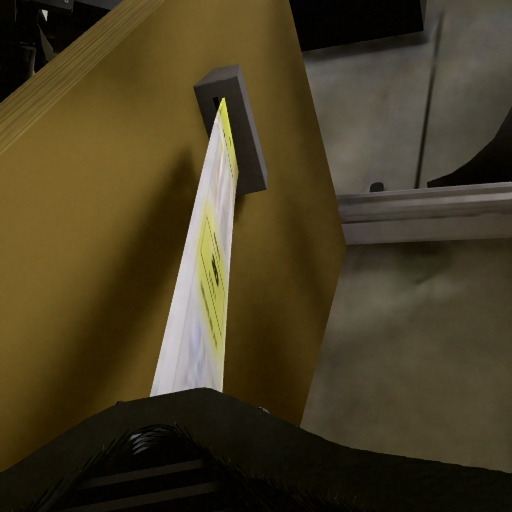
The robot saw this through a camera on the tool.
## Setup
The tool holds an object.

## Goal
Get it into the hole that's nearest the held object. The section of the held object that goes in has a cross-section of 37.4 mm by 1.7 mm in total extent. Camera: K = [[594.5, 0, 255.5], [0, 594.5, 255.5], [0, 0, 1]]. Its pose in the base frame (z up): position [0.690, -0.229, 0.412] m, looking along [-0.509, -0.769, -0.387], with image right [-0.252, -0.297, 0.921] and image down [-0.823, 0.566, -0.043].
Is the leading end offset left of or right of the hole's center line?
Right
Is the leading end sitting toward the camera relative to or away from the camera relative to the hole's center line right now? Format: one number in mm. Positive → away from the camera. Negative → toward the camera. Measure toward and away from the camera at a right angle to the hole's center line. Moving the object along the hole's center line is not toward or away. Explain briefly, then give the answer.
Leading end at [230, 136], hole at [225, 132]
Gap along the axis ≈ 21.1 mm
Pushed straight in, it lands at [233, 121]
Its miss has a component of 12.4 px toward the camera
Scale that way ≈ 1.83 px/mm
Offset = 12.4 / 1.83 = 6.8 mm
Final answer: -6.8
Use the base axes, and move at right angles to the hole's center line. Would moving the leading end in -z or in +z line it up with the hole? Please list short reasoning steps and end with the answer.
Move right ≈ -3.0 mm, along [-0.44, -0.25, 0.86]
Move away from the camera ≈ 6.8 mm, along [-0.90, 0.12, -0.42]
z: -3.0 × 0.86 + 6.8 × -0.42 = -5.4 mm
Final answer: -z
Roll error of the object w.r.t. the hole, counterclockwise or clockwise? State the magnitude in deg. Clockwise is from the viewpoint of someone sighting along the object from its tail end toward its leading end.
Clockwise, 4 deg
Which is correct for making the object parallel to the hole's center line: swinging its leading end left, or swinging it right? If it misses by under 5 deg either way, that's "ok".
ok
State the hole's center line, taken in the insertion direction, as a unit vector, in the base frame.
[0.00, -0.96, -0.28]
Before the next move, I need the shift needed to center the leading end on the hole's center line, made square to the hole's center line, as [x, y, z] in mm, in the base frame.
[-4.8, 1.6, -5.4]
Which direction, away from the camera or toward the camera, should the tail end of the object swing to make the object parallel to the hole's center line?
Away
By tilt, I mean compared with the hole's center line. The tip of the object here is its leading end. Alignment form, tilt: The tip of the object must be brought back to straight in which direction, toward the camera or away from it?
The tip must be brought back 7° toward the camera.
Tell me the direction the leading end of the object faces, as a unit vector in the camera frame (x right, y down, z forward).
[-0.01, -0.43, 0.90]
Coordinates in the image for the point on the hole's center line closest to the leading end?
[222, 147]
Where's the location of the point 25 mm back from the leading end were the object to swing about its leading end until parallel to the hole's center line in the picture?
[227, 156]
